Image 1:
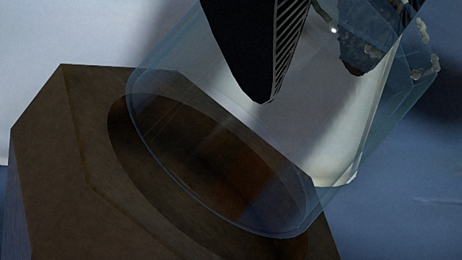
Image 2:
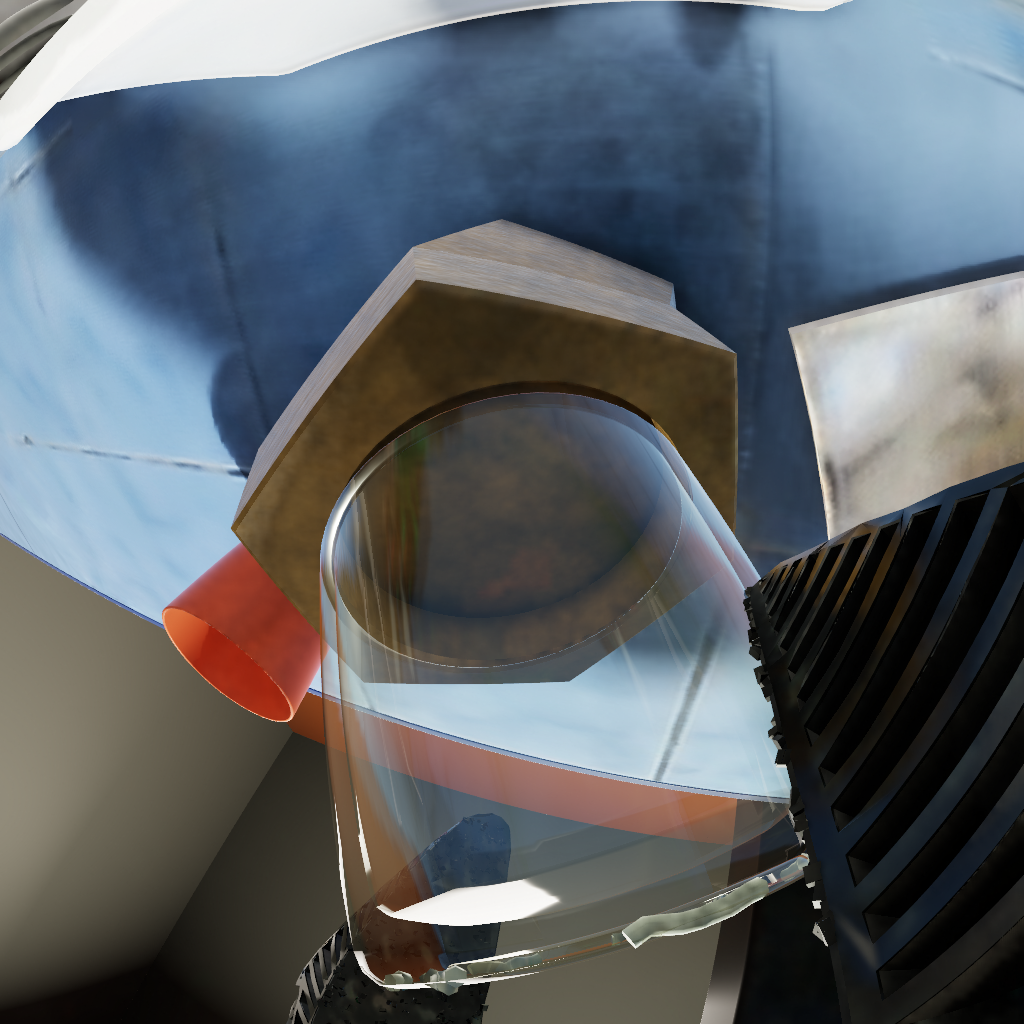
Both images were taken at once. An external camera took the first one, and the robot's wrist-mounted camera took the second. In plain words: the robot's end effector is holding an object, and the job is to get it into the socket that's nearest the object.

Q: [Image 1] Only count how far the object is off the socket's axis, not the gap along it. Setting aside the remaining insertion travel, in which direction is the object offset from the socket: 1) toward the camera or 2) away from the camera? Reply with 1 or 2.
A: 2
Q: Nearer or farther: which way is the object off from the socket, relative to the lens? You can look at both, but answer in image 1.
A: Farther
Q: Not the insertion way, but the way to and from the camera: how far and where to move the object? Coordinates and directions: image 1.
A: 4 mm closer to the camera
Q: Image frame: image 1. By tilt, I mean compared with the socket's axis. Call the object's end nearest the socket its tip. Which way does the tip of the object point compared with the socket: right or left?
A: Left
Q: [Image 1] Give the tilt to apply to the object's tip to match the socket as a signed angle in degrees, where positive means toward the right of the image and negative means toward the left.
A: +2°
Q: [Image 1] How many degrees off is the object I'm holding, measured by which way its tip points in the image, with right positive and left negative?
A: -2°
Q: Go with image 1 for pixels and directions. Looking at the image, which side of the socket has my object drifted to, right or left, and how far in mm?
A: Left, 4 mm
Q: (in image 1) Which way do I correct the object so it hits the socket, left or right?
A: right
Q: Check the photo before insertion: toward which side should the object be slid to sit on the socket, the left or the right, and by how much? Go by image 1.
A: The right, 4 mm
